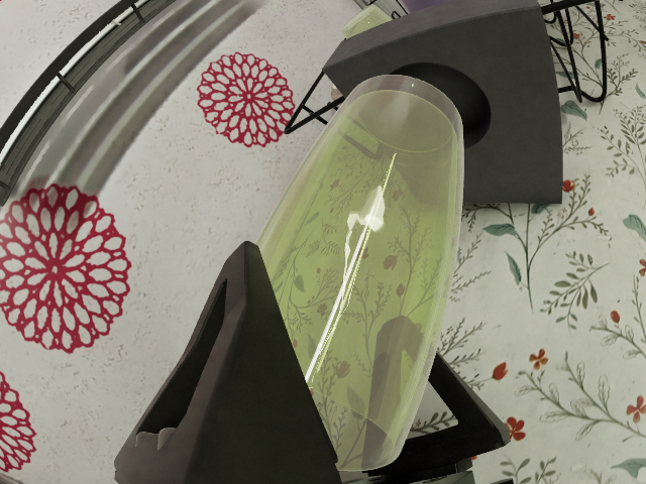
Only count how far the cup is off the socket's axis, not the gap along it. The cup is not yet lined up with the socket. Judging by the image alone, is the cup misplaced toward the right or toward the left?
Toward the left
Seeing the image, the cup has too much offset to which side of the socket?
The left
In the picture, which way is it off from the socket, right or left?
left
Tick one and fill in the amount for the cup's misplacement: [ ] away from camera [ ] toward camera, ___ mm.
Toward camera, 12.1 mm
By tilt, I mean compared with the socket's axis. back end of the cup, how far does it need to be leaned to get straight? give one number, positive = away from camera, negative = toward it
-4.3°
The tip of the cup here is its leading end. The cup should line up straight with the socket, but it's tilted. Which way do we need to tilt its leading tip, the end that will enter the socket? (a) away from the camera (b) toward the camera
a
